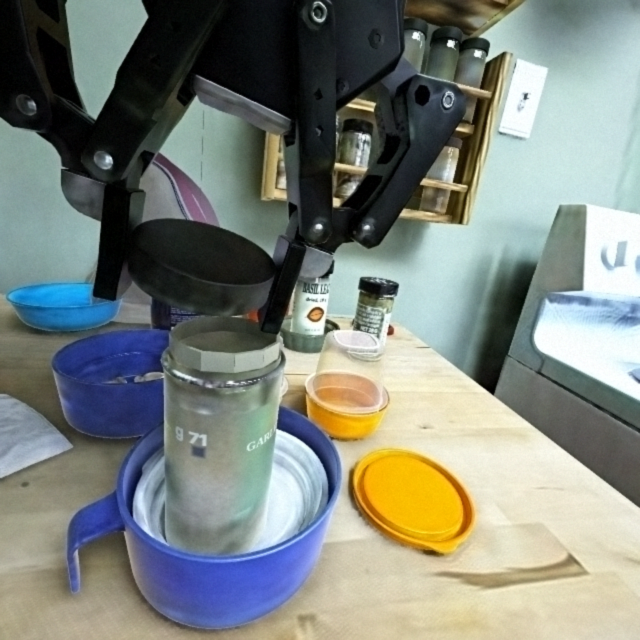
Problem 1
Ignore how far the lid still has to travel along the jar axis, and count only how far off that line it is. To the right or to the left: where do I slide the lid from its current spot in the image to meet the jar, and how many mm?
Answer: To the right, 9.9 mm
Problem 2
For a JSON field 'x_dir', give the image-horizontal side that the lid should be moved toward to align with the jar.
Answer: right
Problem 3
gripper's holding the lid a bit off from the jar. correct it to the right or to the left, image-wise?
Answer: to the right
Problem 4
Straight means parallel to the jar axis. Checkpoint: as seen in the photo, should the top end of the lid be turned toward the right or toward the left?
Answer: left
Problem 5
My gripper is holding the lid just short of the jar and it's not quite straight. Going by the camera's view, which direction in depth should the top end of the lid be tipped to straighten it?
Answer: Away from the camera
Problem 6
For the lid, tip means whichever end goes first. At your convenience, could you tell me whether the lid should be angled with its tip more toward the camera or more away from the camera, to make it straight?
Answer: Toward
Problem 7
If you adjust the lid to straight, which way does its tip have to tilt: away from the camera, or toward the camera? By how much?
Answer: Toward the camera, 17 degrees
